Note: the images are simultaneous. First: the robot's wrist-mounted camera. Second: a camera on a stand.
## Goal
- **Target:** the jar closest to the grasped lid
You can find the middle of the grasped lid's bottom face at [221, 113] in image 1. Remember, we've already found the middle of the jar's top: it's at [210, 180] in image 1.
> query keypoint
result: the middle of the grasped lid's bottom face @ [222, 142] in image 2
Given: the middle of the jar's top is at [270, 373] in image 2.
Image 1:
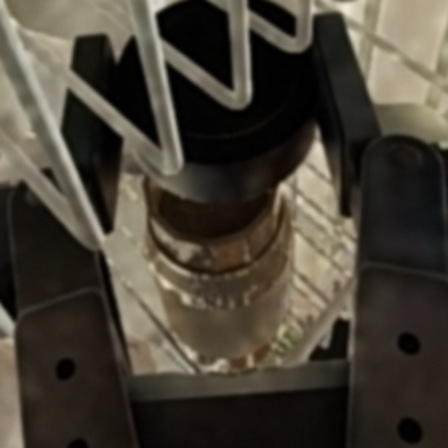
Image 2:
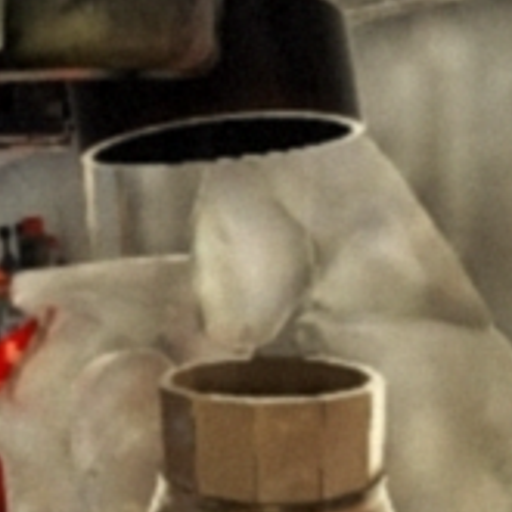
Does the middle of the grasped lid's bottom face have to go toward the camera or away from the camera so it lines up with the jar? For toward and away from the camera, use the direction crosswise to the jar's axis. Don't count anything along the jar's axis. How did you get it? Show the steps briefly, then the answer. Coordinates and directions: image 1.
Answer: Image 1: bottom at [221, 113], jar at [210, 180]
Image 2: bottom at [222, 142], jar at [270, 373]
Let g be the gap along the axis, d the offset away from image 1's camera, and s the offset to the right in image 1
s ≈ 5.3 mm
In image 1 it looks 14.5 mm out along the axis: 0.51 g + 0.86 d - 0.02 s = 14.5
In image 2 it looks 36.9 mm out along the axis: 0.98 g - 0.2 s = 36.9
Solving: g = 38.7 mm, d = -6.0 mm
Final answer: Away
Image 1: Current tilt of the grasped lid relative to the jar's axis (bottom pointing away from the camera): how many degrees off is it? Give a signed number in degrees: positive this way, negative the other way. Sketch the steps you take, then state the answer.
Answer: If it were straight, the grasped lid would be seen about 36° from end-on
It's seen about 32° from end-on
Its top leans 36 - 32 = 4° toward the camera, so its bottom points away from the camera
Final answer: 4
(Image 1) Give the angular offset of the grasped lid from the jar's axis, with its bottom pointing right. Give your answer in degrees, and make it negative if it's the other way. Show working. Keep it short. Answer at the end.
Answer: Bottom at [221, 113]
10 mm back along its center line: [218, 90]
If it were straight, that would be at [218, 87]
The difference has a component of 0.4 px left
At about 4.48 px/mm, that's 0.4 / 4.48 = 0.1 mm
Its top leans asin(0.1 / 10) = 1° that way, so its bottom points right
Final answer: 1
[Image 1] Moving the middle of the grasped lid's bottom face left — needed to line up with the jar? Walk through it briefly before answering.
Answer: Bottom at [221, 113], jar at [210, 180]
Gap along the axis ≈ 38.8 mm
Pushed straight on, it lands at [231, 196]
Its miss has a component of 19.0 px right
Scale that way ≈ 3.57 px/mm
Offset = 19.0 / 3.57 = 5.3 mm
Final answer: Yes
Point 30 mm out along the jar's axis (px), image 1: [200, 118]
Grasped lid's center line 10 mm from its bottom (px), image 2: [212, 83]
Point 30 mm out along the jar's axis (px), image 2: [263, 197]
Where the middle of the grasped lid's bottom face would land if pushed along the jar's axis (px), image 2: [235, 380]
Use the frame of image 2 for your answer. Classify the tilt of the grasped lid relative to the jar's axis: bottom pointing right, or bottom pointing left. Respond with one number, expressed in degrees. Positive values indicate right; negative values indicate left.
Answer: 4
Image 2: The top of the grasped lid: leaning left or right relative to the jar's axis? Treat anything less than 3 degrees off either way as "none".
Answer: Left
